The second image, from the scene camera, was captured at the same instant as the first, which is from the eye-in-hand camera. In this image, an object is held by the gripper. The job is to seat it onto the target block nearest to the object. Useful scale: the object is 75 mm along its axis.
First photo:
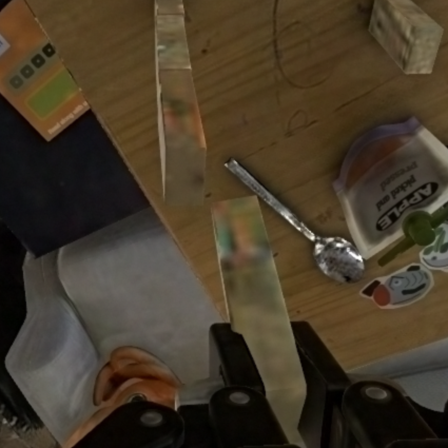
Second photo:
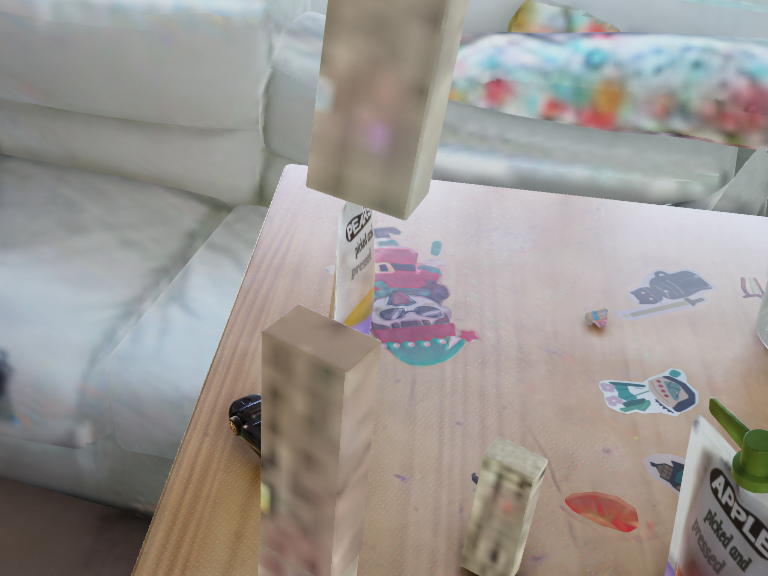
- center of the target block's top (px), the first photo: (184, 178)
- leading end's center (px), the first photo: (236, 228)
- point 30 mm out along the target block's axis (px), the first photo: (190, 223)
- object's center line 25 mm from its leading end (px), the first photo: (247, 279)
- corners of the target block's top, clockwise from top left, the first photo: (165, 147), (207, 147), (203, 206), (164, 206)
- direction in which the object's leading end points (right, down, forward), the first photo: [-0.02, -0.70, 0.71]
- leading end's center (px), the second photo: (367, 191)
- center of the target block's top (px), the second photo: (321, 335)
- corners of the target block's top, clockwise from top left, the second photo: (259, 330), (298, 301), (383, 340), (347, 373)
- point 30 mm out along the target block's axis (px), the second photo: (327, 226)
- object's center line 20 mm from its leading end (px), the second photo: (380, 111)
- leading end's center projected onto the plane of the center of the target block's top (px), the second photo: (358, 306)
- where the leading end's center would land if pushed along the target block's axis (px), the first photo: (225, 178)

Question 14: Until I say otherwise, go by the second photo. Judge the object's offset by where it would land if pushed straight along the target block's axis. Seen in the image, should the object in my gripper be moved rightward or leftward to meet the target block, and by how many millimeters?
Leftward, 8 mm

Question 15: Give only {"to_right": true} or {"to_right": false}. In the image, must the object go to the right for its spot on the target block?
{"to_right": false}

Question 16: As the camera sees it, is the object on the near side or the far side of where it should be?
the far side

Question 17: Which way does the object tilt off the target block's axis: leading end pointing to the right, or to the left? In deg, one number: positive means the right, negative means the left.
-4

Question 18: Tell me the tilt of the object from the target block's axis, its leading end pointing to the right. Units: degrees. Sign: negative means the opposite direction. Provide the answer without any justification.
-4

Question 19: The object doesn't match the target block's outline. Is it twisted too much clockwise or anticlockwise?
anticlockwise

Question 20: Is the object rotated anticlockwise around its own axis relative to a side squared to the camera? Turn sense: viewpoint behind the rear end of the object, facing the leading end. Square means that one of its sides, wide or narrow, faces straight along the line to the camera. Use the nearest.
no

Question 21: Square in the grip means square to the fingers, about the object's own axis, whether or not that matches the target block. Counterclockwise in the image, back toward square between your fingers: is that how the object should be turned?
No

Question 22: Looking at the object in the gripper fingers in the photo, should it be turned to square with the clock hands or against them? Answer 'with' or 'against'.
with

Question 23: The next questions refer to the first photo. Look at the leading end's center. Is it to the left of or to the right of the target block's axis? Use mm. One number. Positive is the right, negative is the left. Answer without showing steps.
15

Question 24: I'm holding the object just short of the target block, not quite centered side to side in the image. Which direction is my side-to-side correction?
Leftward.

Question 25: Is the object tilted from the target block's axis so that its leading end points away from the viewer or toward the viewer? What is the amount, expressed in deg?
toward, 4°
